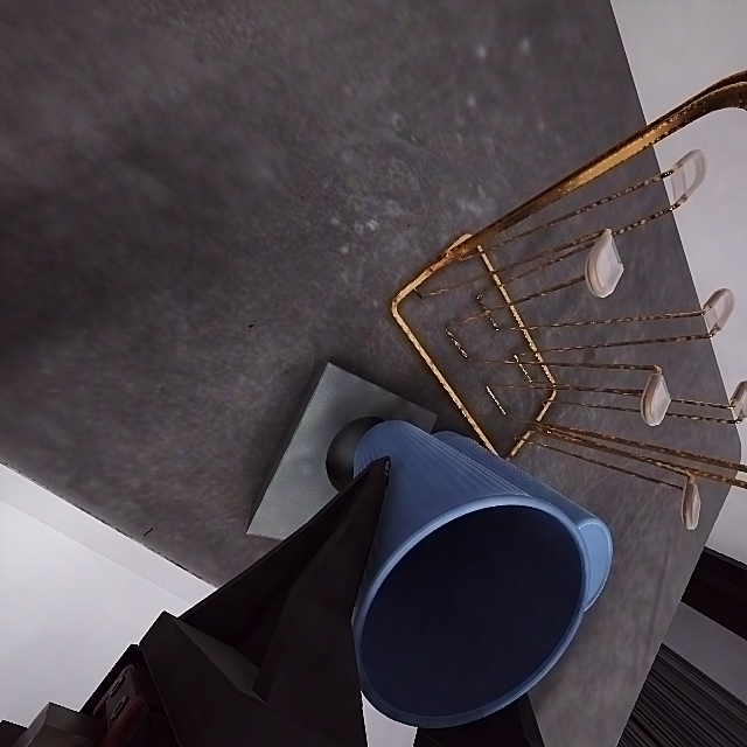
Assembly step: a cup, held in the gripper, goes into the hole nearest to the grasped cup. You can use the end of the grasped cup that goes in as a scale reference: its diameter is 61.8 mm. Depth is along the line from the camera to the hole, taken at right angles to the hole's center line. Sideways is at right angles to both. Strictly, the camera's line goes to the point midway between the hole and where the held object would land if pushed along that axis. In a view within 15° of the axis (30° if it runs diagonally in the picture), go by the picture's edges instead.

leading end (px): [391, 455]
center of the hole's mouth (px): [367, 457]
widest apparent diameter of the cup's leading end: 76 px
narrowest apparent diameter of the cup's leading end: 67 px
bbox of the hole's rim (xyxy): [326, 416, 404, 498]
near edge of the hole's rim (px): [339, 431]
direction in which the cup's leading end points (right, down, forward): [-0.20, -0.15, 0.97]
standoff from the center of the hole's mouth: 7.9 mm
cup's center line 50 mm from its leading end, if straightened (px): [430, 489]
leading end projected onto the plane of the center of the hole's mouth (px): [387, 452]
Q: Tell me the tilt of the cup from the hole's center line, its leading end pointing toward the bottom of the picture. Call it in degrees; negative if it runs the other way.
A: -10.7
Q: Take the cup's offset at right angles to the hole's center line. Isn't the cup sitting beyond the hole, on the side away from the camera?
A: Yes
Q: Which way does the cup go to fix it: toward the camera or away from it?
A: Toward the camera, 9.7 mm.
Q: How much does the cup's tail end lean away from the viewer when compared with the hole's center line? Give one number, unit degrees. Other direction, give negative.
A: -2.7
